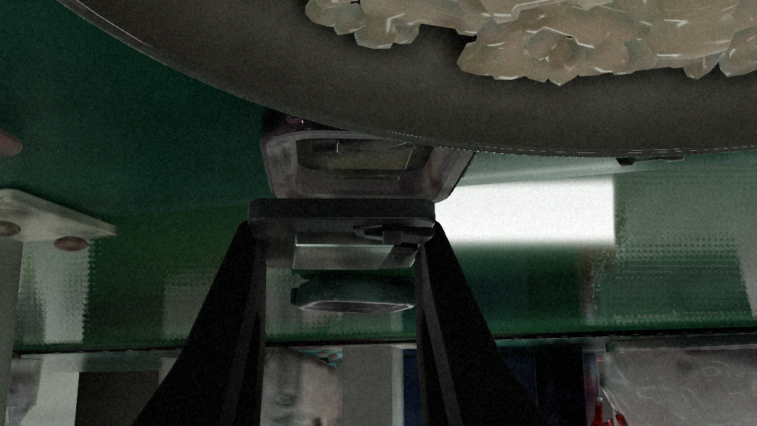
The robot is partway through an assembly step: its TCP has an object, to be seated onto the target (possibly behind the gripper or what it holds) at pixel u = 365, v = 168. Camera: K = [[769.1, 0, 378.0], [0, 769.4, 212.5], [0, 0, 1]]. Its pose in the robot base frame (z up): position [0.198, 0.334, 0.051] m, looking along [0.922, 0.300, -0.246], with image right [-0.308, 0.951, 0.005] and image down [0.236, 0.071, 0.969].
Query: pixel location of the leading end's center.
[340, 228]
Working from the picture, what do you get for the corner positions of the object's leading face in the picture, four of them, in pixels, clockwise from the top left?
[246, 197], [437, 198], [410, 252], [264, 252]
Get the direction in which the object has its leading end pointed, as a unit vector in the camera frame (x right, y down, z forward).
[-0.02, -0.96, 0.27]
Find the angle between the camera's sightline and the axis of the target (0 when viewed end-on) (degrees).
72 deg
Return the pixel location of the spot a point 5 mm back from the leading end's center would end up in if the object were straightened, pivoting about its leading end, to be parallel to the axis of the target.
[339, 256]
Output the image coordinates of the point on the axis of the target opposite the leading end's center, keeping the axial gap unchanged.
[365, 226]
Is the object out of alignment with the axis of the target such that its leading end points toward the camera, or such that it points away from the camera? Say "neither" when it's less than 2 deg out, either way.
neither
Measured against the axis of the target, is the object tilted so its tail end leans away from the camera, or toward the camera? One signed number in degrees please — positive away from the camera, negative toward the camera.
-1
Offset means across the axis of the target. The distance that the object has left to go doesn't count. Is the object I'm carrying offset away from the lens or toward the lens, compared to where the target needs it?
It's offset away from the lens.
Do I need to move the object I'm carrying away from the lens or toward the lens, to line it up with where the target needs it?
I need to move it toward the lens.
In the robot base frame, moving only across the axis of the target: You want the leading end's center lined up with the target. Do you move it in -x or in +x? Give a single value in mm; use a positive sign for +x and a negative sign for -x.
-2.7
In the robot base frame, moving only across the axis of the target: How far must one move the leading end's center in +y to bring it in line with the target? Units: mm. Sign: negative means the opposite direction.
+3.9
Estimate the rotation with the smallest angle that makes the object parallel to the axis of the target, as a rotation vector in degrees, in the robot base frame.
[0, 1, 0]
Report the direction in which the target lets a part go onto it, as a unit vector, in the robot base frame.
[0.00, 0.00, -1.00]
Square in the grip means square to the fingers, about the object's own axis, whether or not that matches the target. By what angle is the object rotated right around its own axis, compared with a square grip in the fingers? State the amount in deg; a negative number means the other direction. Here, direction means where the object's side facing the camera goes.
+1
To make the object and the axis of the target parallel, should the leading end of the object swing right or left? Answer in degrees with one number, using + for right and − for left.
+1
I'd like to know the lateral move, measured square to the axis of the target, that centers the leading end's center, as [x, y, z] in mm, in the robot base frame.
[-2.7, 3.9, 0.0]
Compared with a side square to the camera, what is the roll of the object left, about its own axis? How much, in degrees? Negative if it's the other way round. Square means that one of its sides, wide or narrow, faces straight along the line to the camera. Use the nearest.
-1
